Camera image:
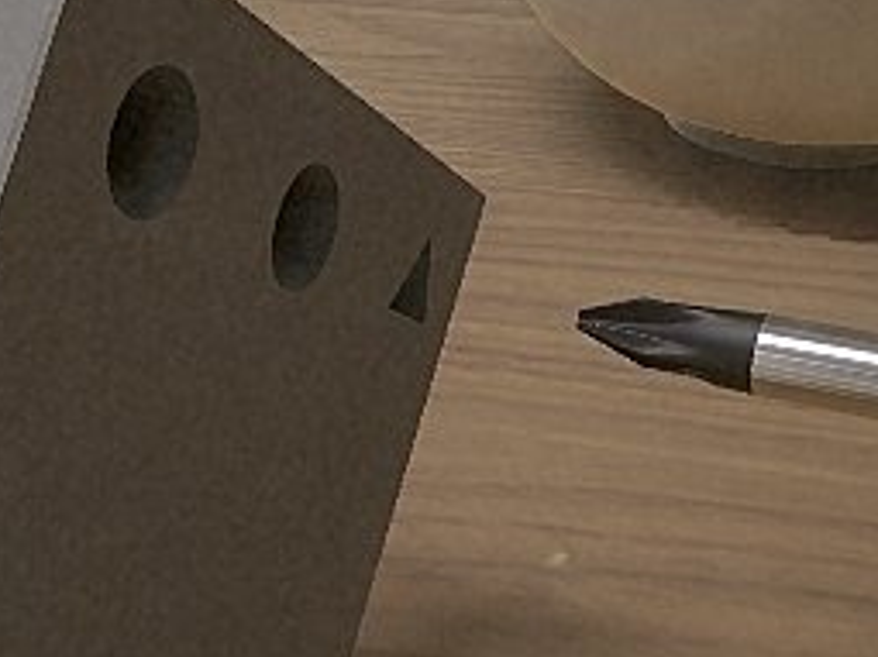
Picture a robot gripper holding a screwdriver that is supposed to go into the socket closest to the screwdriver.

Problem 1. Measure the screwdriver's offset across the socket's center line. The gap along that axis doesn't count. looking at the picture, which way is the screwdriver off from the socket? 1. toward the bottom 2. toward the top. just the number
1

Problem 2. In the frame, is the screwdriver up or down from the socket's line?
It's down from the line in the frame.

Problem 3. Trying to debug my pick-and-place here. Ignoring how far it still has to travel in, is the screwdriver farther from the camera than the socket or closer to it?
Farther

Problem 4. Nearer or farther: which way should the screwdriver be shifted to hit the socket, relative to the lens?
Nearer

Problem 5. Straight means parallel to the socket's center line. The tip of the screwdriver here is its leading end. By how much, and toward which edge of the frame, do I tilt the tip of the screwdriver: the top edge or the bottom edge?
3° toward the top edge
